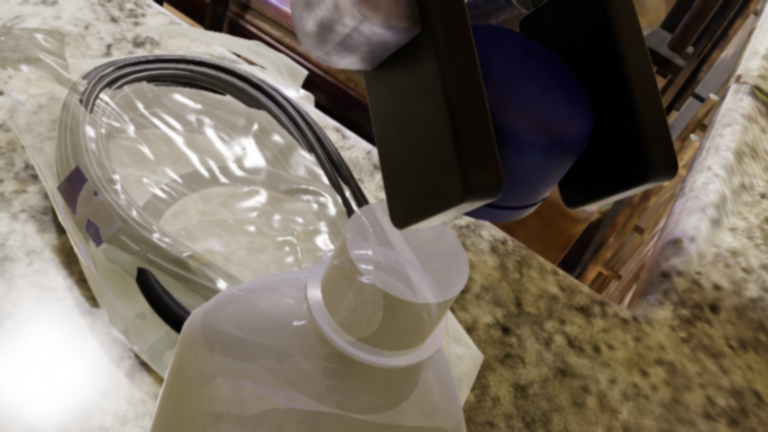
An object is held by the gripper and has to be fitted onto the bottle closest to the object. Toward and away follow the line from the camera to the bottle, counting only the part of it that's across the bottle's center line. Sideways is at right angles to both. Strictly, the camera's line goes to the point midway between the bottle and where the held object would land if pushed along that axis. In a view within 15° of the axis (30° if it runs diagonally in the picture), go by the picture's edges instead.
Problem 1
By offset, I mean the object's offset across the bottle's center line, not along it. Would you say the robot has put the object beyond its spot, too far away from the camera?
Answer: Yes
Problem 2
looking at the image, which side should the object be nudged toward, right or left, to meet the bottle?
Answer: left
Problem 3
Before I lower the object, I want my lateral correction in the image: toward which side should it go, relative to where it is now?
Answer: The left.
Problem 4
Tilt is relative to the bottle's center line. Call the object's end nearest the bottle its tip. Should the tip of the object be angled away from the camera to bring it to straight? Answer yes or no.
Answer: no
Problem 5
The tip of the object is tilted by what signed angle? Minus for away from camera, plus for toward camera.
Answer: -3°
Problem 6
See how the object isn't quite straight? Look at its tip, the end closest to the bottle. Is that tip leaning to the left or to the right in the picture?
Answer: Left
